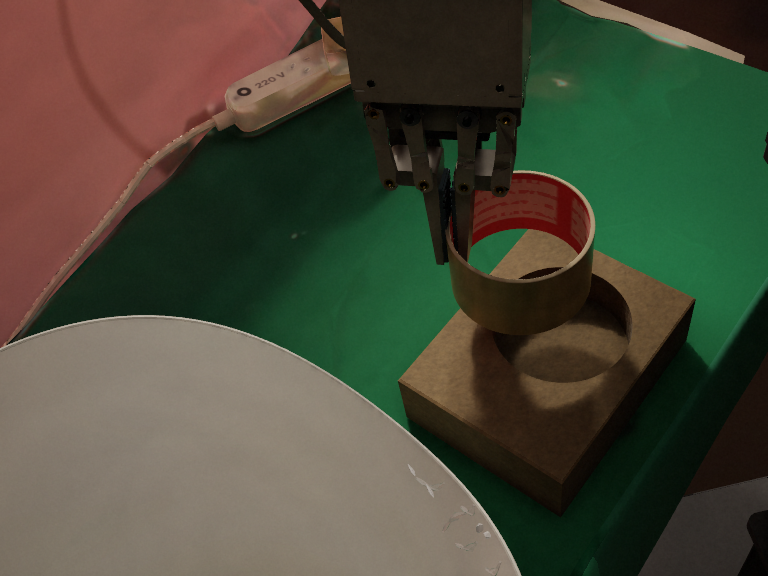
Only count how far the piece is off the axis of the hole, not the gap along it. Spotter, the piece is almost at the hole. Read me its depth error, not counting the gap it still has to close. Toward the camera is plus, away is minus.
-9.8 mm

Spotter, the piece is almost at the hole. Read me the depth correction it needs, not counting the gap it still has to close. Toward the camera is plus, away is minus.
+9.8 mm

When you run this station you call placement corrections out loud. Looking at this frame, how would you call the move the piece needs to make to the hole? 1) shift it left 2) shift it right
2

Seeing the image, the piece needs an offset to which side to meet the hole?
The right

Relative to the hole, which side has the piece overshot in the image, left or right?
Left
